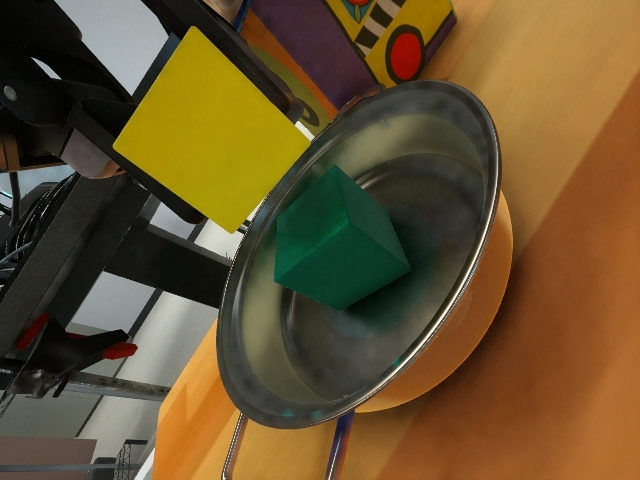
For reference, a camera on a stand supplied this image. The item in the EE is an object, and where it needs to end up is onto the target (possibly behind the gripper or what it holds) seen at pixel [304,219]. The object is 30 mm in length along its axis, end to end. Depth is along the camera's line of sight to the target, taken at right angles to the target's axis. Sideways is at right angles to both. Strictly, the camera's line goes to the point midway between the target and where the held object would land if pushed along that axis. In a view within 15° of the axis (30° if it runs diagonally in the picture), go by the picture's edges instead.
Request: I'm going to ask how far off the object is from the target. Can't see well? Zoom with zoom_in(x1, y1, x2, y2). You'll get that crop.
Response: zoom_in(110, 0, 470, 360)
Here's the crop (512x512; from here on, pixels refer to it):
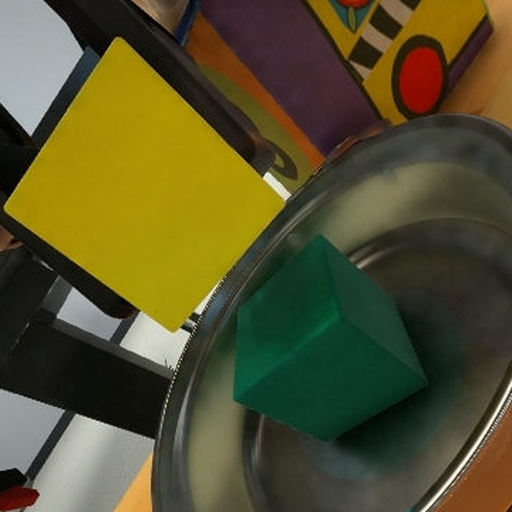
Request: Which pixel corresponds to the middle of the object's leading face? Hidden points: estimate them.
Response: (232, 258)
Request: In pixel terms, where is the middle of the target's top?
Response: (276, 312)
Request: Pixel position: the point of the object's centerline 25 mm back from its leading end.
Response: (120, 161)
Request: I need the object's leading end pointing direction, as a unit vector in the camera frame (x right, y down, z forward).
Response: [0.72, 0.60, 0.34]
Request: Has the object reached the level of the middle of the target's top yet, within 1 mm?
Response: no
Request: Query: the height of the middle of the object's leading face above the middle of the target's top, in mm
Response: 13.6 mm
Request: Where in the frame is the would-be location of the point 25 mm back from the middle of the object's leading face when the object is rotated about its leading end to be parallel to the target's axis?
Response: (107, 169)
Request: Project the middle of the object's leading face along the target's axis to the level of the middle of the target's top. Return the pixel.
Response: (282, 294)
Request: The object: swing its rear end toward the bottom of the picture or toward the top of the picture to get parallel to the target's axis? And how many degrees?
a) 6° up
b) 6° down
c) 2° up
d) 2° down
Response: b
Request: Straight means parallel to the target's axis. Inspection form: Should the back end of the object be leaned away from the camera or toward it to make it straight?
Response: The back end should be leaned 12° toward the camera.
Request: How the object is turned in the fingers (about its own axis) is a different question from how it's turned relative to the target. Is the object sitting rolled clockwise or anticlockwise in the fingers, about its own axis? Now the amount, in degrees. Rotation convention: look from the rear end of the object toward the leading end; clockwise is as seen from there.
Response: anticlockwise, 10°
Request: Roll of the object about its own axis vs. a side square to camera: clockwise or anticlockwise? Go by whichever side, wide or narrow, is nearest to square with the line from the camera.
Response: clockwise
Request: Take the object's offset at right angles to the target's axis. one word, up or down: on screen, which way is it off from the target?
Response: up
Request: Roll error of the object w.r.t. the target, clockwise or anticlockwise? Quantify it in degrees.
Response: anticlockwise, 17°
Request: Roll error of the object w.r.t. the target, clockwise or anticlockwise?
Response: anticlockwise
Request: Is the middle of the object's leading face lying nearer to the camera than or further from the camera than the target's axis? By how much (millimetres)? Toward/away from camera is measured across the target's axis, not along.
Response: further, 2.7 mm
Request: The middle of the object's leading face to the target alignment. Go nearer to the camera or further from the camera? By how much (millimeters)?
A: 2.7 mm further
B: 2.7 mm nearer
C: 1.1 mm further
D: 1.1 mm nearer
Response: B
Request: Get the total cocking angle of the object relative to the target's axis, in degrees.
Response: 14°
